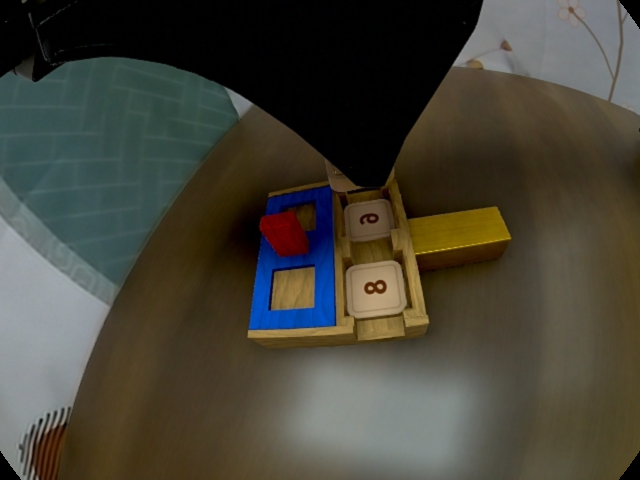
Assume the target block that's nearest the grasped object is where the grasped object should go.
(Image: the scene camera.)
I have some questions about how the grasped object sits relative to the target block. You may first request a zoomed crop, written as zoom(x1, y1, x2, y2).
zoom(290, 120, 430, 260)
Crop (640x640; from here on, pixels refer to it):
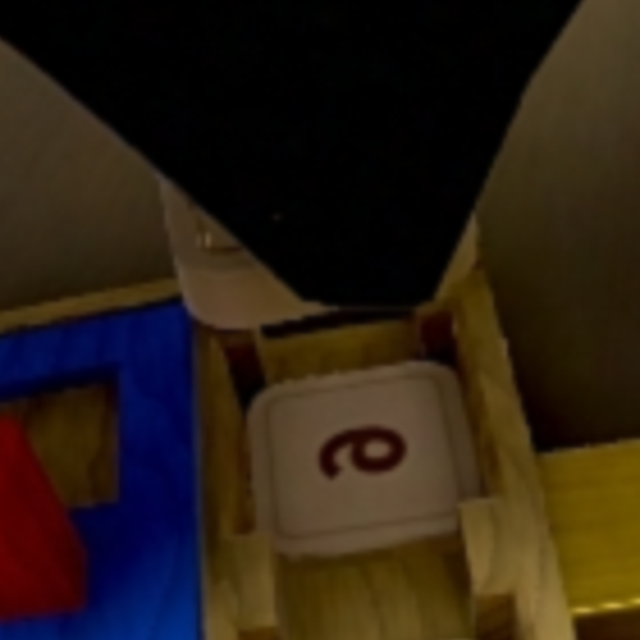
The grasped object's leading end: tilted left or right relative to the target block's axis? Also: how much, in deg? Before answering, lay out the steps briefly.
Leading end at (313, 218)
10 mm back along its center line: (301, 137)
If it were straight, that would be at (296, 138)
The difference has a component of 4.9 px right
At about 10.67 px/mm, that's 4.9 / 10.67 = 0.5 mm
Its top leans asin(0.5 / 10) = 3° that way, so its leading end points left
Answer: left, 3 deg
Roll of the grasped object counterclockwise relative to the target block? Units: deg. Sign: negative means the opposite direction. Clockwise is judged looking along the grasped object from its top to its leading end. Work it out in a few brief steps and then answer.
Across its leading end, its midline runs from (175, 247) to (450, 192)
Matched to the target block, that would run from (174, 238) to (453, 200)
So it's rolled about 5° counterclockwise
Answer: +5
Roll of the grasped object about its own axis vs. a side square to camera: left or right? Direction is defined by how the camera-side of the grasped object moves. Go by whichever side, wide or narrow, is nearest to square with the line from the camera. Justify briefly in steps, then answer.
Across its leading end, its midline runs from (175, 247) to (450, 192)
Square to the camera, that would run from (174, 237) to (453, 200)
So it's rolled about 6° right
Answer: right
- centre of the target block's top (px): (360, 452)
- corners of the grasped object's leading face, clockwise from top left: (160, 166), (414, 115), (491, 284), (192, 343)
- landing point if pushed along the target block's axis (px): (360, 453)
